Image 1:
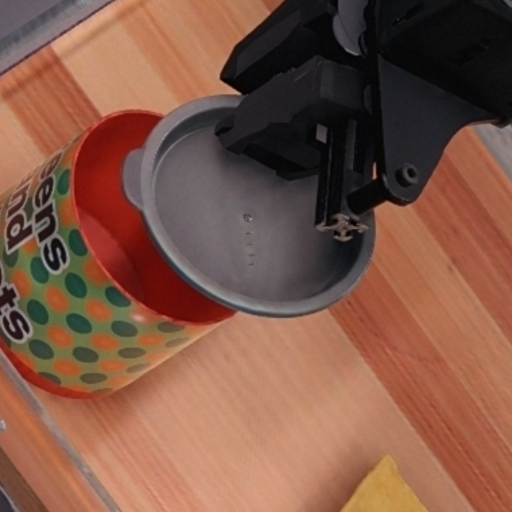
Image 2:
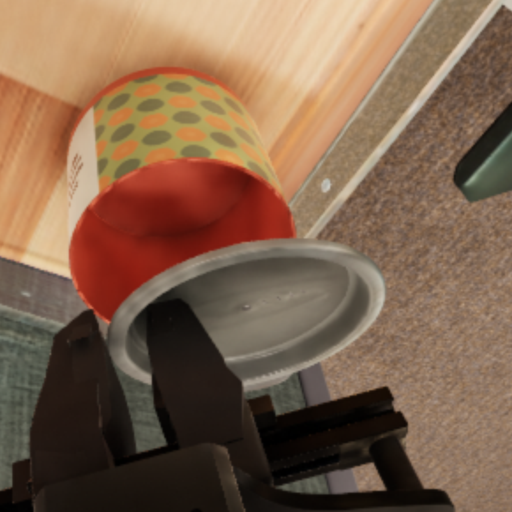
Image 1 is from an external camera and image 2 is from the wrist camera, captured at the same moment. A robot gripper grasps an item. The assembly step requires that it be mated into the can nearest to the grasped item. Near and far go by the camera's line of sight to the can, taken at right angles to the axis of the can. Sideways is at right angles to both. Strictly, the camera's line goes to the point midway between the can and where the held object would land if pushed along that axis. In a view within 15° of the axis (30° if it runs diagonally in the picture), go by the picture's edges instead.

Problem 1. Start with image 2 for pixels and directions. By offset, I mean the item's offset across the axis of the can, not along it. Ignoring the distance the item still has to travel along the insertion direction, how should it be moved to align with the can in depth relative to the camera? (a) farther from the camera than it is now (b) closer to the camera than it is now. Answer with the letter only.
a

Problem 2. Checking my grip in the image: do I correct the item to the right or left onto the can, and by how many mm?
Left, 12 mm

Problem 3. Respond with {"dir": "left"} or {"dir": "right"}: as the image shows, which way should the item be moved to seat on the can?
{"dir": "left"}

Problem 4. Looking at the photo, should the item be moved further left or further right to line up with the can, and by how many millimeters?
Further left, 12 mm

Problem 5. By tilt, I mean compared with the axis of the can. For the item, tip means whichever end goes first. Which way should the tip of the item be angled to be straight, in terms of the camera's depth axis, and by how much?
Away from the camera, 16°

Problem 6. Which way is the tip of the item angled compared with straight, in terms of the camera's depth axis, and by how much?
Toward the camera, 16°
